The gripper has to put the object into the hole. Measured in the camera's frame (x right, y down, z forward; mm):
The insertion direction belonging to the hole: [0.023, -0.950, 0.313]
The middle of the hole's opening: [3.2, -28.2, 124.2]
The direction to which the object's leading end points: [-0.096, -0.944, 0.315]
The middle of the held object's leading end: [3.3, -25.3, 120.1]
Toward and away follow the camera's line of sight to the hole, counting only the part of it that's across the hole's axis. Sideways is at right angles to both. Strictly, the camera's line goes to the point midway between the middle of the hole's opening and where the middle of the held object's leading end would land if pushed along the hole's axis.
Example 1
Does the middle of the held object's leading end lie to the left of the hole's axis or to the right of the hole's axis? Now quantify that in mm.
right, 0.3 mm

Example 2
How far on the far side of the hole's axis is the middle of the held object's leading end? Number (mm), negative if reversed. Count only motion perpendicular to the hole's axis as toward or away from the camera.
-3.0

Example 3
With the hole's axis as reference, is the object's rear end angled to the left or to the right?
right
